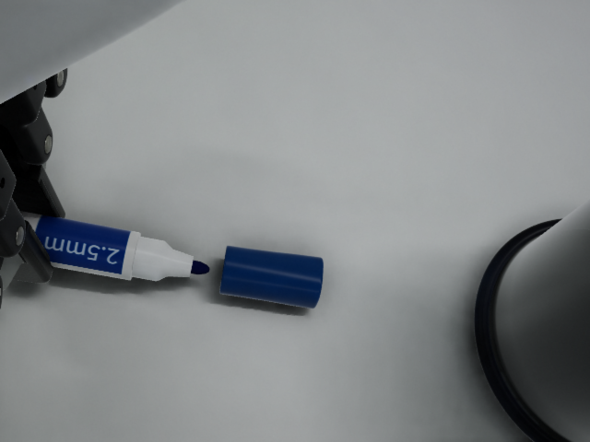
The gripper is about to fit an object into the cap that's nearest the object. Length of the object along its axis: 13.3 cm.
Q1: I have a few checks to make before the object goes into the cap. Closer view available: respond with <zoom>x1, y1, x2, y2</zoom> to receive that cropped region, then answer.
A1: <zoom>110, 190, 260, 340</zoom>
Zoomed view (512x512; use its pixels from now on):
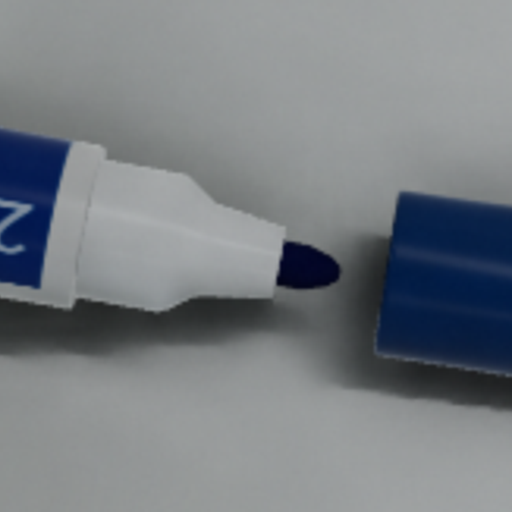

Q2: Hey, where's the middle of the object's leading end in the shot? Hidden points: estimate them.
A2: [341, 274]

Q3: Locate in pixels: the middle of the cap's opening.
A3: [385, 271]

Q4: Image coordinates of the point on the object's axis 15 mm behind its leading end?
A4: [184, 245]

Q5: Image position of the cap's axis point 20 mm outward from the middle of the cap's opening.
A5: [179, 241]

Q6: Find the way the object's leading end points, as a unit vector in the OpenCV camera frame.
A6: [0.97, 0.19, 0.15]

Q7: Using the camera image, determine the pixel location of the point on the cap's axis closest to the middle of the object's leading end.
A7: [342, 265]

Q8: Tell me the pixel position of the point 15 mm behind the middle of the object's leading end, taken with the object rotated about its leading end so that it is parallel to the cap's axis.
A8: [184, 251]

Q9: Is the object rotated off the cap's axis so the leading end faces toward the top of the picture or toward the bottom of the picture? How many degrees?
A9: 2.1 deg down

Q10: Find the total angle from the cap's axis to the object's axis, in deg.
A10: 4.2
